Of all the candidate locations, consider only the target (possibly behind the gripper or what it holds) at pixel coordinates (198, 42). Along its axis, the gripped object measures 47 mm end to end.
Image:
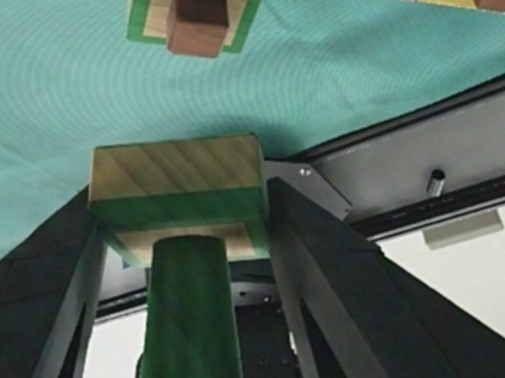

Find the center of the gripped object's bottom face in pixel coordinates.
(188, 166)

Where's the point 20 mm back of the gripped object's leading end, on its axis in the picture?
(189, 267)

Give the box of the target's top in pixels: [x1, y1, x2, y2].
[167, 21, 230, 62]

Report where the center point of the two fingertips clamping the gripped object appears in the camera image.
(187, 187)

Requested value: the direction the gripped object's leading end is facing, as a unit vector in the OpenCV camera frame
[-0.05, -0.85, 0.52]

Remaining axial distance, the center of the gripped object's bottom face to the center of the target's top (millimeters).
34.2 mm

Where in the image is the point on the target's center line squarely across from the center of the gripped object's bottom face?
(203, 166)

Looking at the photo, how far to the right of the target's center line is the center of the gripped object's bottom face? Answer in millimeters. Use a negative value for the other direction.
-3.1

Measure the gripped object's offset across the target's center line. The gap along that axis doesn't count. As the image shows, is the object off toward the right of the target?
No

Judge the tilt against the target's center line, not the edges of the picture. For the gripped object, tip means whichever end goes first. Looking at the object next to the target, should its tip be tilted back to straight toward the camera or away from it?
Its tip should be tilted back away from the camera.

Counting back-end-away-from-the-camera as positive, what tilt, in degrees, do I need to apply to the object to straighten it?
-11 degrees

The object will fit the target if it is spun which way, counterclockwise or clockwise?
clockwise

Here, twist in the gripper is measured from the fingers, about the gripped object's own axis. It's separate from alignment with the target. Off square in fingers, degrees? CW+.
-13°

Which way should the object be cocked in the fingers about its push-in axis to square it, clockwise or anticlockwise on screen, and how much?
clockwise, 13°
